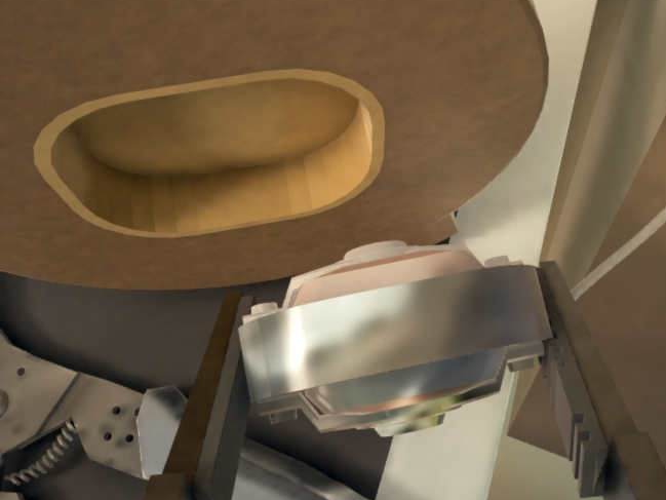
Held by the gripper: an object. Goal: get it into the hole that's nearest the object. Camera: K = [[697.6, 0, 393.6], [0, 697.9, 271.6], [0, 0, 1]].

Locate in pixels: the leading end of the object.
[374, 249]
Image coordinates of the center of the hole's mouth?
[225, 167]
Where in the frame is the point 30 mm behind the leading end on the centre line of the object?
[404, 389]
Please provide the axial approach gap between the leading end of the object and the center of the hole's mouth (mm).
23 mm
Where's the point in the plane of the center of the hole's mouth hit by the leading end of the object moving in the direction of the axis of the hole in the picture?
[355, 154]
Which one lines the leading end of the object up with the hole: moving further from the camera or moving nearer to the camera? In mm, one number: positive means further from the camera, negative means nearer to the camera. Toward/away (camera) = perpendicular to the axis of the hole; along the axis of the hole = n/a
-3
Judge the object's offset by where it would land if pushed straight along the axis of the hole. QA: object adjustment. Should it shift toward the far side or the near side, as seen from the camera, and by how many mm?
Near side, 3 mm
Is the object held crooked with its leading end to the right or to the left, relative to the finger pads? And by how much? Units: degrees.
left, 6.7°
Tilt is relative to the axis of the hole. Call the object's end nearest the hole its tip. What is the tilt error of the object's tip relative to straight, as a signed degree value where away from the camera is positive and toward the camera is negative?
-11.4°
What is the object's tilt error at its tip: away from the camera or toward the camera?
The tip is off by 11.4° toward the camera.
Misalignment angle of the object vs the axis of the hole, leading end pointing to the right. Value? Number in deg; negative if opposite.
-1.3
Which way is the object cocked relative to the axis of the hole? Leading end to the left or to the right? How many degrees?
left, 1.3°
